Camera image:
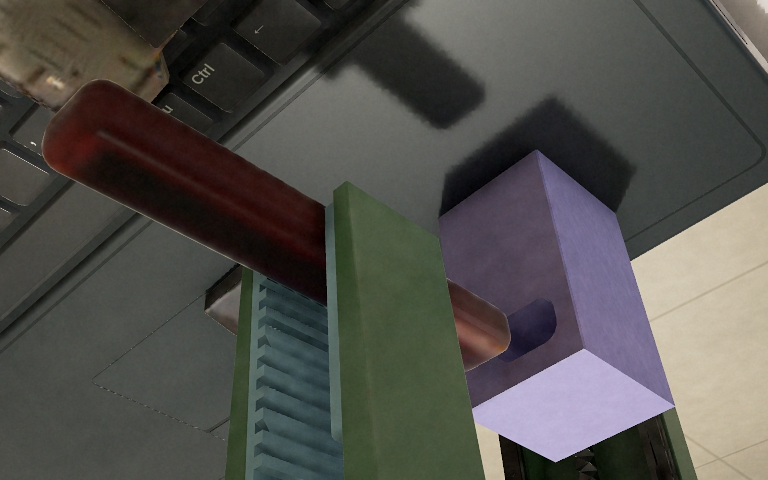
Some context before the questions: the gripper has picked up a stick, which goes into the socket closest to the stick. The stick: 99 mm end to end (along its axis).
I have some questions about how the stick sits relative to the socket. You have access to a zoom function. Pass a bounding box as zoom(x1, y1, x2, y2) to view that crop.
zoom(410, 220, 650, 460)
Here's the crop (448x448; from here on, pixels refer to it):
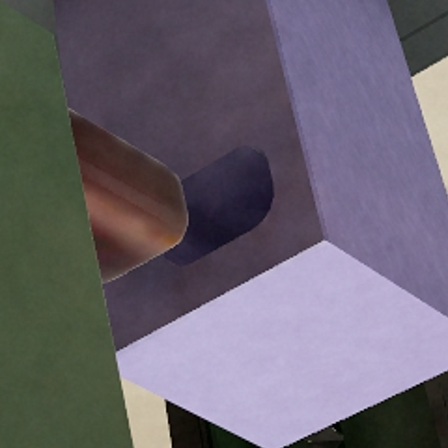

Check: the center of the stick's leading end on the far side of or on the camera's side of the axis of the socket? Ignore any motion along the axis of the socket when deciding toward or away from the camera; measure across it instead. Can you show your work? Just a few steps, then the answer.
Leading end at (145, 234), socket at (213, 205)
Gap along the axis ≈ 10.5 mm
Pushed straight in, it lands at (202, 268)
Its miss has a component of 22.6 px towards the camera
Scale that way ≈ 5.99 px/mm
Offset = 22.6 / 5.99 = 3.8 mm
Answer: Camera's side

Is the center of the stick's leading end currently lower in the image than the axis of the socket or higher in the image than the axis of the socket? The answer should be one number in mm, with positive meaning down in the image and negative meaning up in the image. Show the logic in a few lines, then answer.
Leading end at (145, 234), socket at (213, 205)
Gap along the axis ≈ 10.5 mm
Pushed straight in, it lands at (202, 268)
Its miss has a component of 59.5 px down in the image
Scale that way ≈ 8.43 px/mm
Offset = 59.5 / 8.43 = 7.1 mm
Answer: +7.1

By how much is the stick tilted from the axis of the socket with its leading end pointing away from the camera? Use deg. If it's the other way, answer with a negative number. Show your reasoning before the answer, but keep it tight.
If it were straight, the stick would be seen about 48° from end-on
It's seen about 46° from end-on
Its back end leans 48 - 46 = 2° towards the camera, so its leading end points away from the camera
Answer: +2

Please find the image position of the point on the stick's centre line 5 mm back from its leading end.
(116, 219)

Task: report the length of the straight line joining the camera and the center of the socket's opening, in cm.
20.0 cm

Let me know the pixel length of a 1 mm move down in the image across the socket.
8.4

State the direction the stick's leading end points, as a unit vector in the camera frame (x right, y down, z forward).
[0.71, 0.42, 0.57]

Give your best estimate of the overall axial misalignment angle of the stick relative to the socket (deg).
2°
